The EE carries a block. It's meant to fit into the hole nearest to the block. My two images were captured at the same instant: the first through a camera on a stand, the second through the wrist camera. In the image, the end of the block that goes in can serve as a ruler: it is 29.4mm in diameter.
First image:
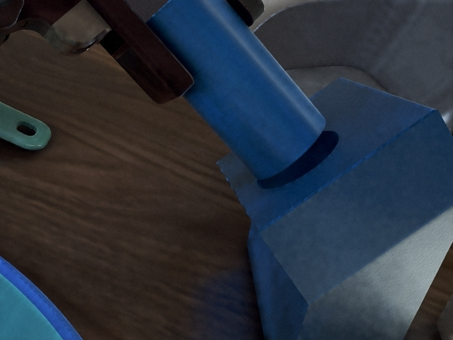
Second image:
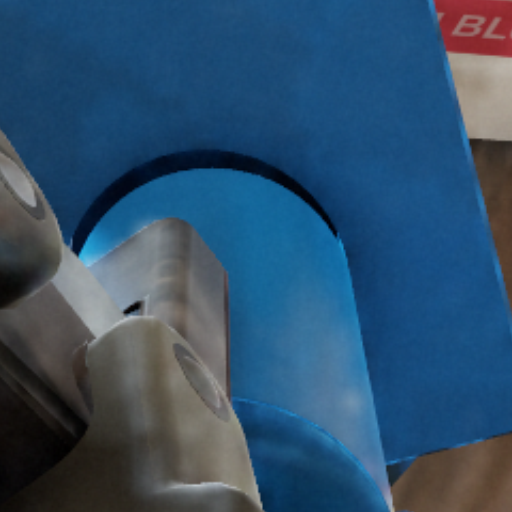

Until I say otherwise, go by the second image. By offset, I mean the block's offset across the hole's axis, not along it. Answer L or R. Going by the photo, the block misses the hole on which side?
R
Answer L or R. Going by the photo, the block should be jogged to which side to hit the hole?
L
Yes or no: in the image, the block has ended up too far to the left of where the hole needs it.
No
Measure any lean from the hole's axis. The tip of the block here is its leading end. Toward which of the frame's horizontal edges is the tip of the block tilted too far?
Toward the top edge
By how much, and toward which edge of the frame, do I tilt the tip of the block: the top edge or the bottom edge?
8° toward the bottom edge
